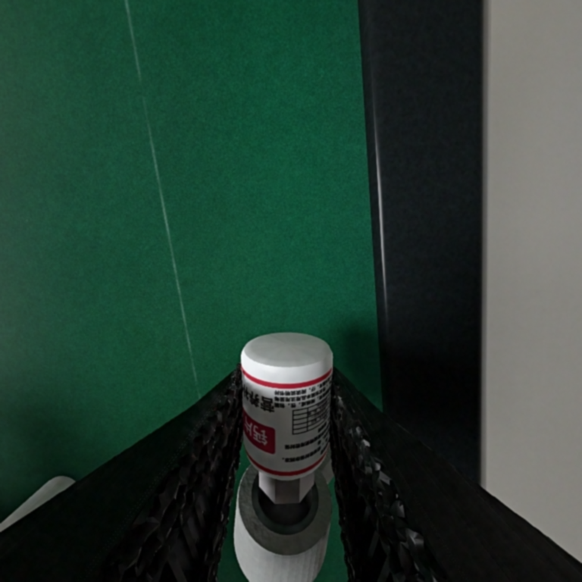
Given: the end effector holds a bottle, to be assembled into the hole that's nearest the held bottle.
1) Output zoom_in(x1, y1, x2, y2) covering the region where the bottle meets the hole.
zoom_in(200, 282, 500, 582)
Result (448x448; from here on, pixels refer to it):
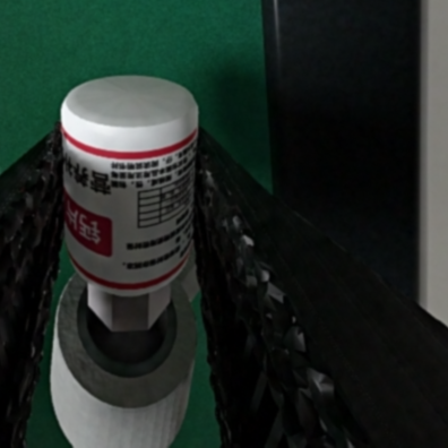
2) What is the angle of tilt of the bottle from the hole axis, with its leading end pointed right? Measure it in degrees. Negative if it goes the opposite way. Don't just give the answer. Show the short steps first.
Leading end at [129, 286]
50 mm back along its center line: [130, 125]
If it were straight, that would be at [149, 126]
The difference has a component of 19.3 px left
At about 3.68 px/mm, that's 19.3 / 3.68 = 5.2 mm
Its back end leans asin(5.2 / 50) = 6° that way, so its leading end points right
Answer: 6
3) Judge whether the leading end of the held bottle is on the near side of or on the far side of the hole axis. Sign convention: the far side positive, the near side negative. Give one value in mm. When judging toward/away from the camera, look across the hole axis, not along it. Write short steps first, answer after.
Leading end at [129, 286], hole at [127, 312]
Gap along the axis ≈ 14.6 mm
Pushed straight in, it lands at [123, 328]
Its miss has a component of 16.5 px to the near side
Scale that way ≈ 3.62 px/mm
Offset = 16.5 / 3.62 = 4.6 mm
Answer: -4.6
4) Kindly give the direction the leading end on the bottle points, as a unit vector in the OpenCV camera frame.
[-0.01, 0.99, 0.13]
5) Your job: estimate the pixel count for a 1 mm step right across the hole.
3.2
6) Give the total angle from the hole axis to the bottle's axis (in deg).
6 degrees
